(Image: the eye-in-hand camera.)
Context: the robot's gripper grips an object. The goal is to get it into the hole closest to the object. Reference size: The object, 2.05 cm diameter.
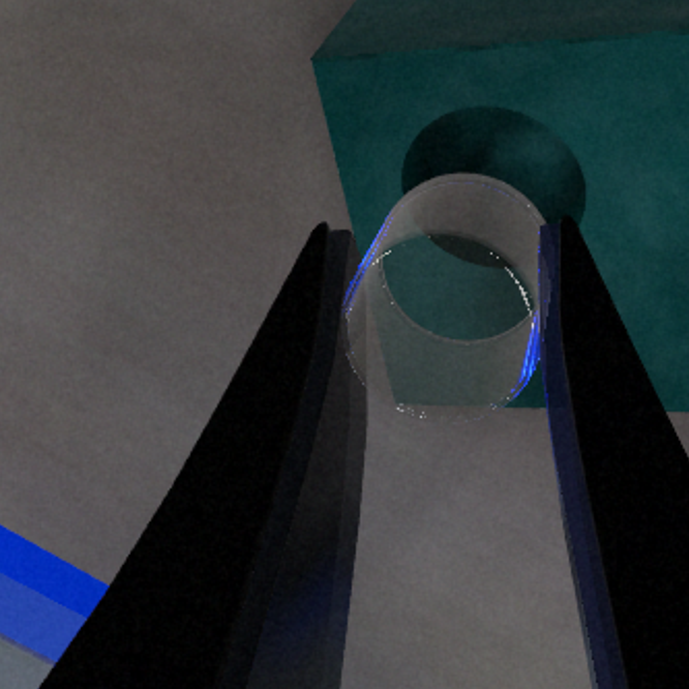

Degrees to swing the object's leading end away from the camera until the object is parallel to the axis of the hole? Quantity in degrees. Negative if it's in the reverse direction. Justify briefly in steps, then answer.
If it were straight, the object would be seen about 36° from end-on
It's seen about 16° from end-on
Its tail end leans 36 - 16 = 20° towards the camera, so its leading end points away from the camera
So: -20
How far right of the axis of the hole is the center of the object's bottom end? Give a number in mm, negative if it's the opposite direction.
-0.1
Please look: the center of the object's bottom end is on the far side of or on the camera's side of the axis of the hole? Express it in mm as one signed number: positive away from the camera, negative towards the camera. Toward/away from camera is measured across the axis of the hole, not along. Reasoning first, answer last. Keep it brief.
Leading end at (465, 260), hole at (492, 190)
Gap along the axis ≈ 6.4 mm
Pushed straight in, it lands at (476, 230)
Its miss has a component of 43.1 px away from the camera
Scale that way ≈ 7.06 px/mm
Offset = 43.1 / 7.06 = 6.1 mm
So: 6.1
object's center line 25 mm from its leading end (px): (440, 330)
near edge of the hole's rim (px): (521, 112)
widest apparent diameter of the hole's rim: 187 px
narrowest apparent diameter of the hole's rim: 157 px
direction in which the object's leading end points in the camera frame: [0.15, -0.23, 0.96]
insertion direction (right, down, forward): [0.26, -0.53, 0.81]
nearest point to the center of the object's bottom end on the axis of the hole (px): (481, 219)
